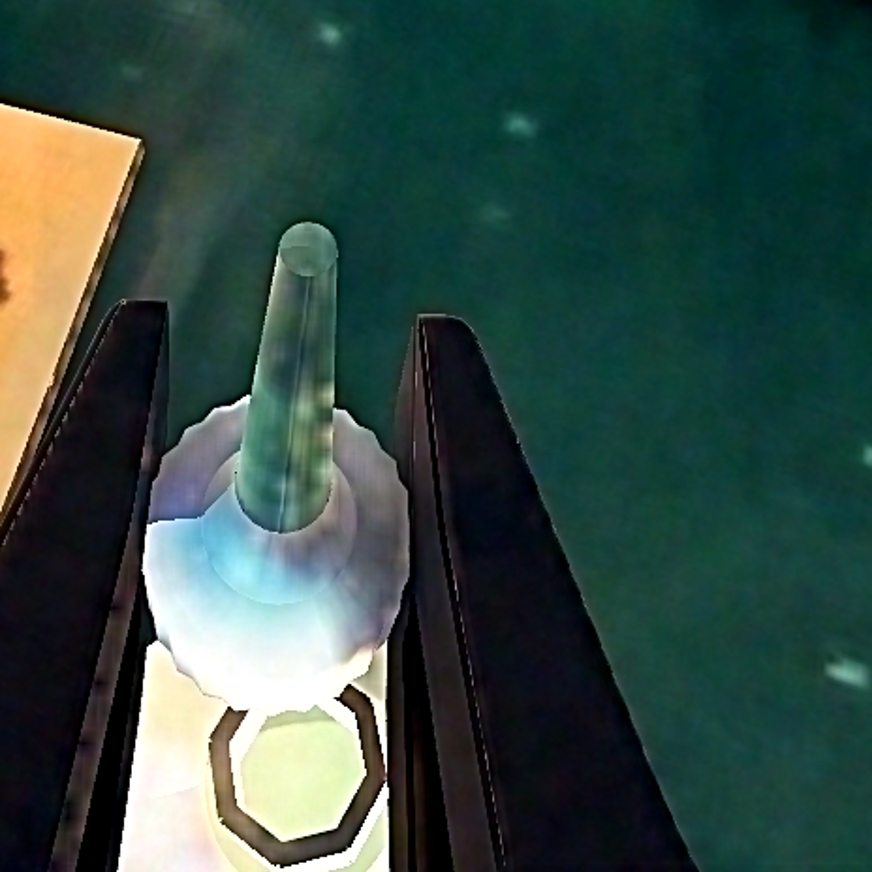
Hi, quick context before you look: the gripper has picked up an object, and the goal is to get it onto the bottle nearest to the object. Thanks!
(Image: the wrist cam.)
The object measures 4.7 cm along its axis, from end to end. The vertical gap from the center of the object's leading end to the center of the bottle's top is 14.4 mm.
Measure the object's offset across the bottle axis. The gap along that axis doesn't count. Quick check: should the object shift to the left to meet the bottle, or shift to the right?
It should shift to the right.
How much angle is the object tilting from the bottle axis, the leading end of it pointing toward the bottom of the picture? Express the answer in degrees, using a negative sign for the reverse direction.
-1
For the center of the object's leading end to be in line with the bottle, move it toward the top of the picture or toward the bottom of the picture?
down
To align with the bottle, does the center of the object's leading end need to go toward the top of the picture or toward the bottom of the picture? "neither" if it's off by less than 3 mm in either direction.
down
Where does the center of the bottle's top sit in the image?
(296, 759)
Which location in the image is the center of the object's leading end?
(273, 571)
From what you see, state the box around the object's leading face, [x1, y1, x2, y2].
[145, 441, 400, 717]
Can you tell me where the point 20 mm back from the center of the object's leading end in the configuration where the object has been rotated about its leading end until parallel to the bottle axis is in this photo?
(247, 466)
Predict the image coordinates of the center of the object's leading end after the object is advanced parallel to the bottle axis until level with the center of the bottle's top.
(287, 626)
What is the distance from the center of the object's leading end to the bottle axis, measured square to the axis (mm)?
8.3
